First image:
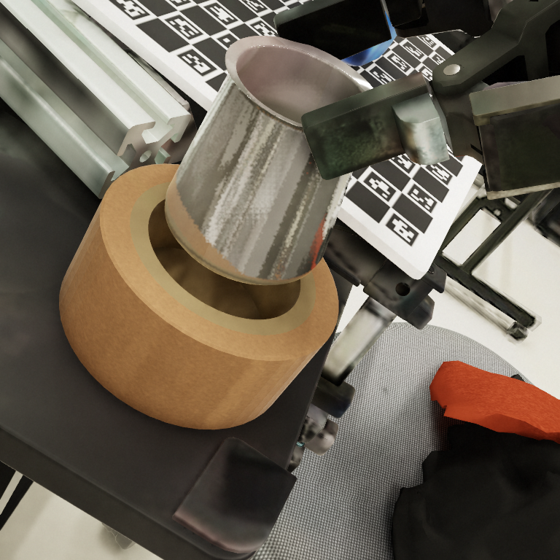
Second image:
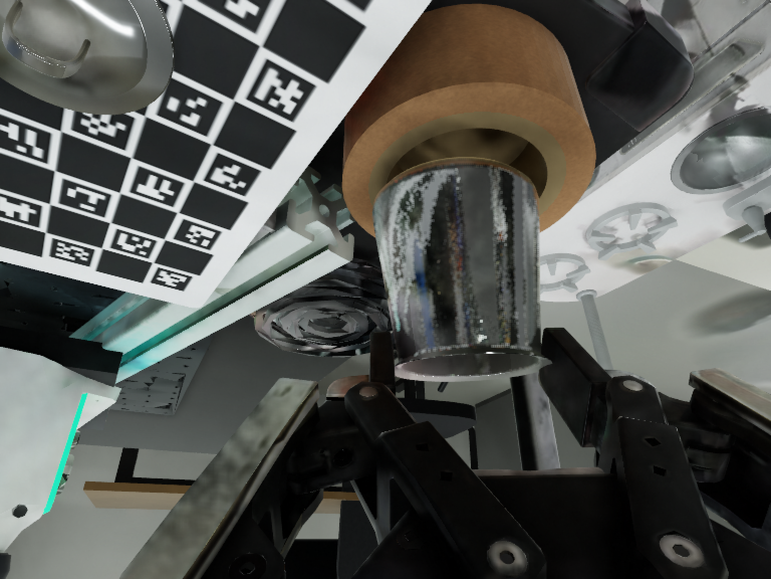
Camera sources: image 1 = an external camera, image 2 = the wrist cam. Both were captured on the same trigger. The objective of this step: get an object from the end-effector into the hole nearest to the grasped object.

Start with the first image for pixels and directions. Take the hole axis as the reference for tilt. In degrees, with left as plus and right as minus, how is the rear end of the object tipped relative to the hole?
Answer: +8°
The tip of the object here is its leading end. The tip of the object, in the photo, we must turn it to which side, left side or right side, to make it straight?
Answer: left
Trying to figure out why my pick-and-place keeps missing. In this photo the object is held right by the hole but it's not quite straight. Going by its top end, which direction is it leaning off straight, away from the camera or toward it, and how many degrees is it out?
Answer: Toward the camera, 5°
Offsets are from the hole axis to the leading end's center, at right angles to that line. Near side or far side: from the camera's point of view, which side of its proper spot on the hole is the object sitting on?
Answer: Far side
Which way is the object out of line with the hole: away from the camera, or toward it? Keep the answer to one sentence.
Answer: It is out of line away from the camera.
